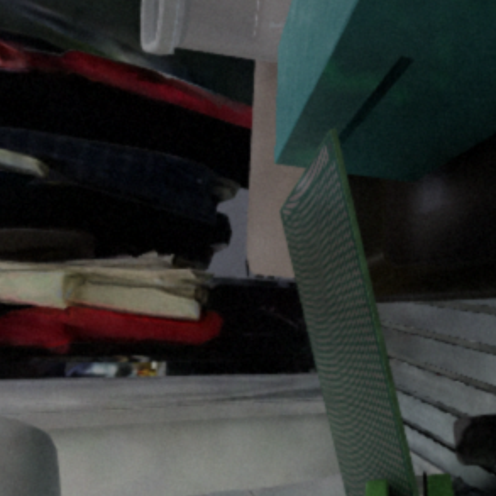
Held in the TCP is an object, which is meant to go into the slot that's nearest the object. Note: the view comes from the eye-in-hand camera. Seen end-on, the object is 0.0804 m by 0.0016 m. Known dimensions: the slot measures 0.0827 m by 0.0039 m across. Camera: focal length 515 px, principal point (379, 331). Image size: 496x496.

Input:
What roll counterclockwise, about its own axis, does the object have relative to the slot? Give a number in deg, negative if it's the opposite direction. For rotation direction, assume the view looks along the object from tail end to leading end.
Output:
-1
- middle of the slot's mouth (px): (360, 116)
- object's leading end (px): (301, 178)
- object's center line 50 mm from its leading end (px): (336, 328)
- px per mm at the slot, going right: 3.1
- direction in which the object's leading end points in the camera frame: [-0.22, -0.97, -0.05]
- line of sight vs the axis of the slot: 69°
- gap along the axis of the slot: 21.5 mm
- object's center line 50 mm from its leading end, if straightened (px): (296, 332)
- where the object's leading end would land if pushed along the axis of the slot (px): (303, 111)
